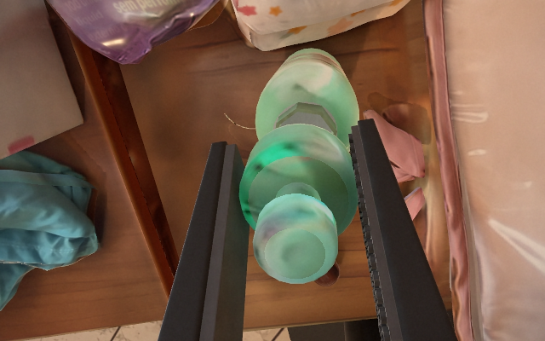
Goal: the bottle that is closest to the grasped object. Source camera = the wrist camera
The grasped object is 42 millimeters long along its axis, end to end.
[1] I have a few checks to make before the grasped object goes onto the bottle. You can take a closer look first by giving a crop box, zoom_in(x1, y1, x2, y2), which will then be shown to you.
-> zoom_in(190, 60, 440, 310)
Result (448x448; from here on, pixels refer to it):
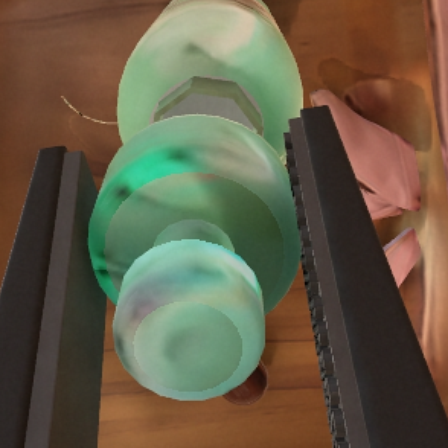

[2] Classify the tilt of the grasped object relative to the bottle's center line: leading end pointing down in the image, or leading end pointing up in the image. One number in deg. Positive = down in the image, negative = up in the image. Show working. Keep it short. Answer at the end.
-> Leading end at [196, 204]
30 mm back along its center line: [190, 296]
If it were straight, that would be at [186, 278]
The difference has a component of 18.1 px down in the image
At about 6.53 px/mm, that's 18.1 / 6.53 = 2.8 mm
Its tail end leans asin(2.8 / 30) = 5° that way, so its leading end points up in the image
Answer: -5

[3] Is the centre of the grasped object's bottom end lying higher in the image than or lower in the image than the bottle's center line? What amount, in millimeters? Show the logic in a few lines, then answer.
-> Leading end at [196, 204], bottle at [205, 142]
Gap along the axis ≈ 53.3 mm
Pushed straight on, it lands at [206, 129]
Its miss has a component of 13.3 px up in the image
Scale that way ≈ 4.03 px/mm
Offset = 13.3 / 4.03 = 3.3 mm
Answer: Higher, 3.3 mm

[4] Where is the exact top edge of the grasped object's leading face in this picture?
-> [198, 113]

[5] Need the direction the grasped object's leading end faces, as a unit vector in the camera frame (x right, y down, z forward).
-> [0.08, -0.42, 0.91]
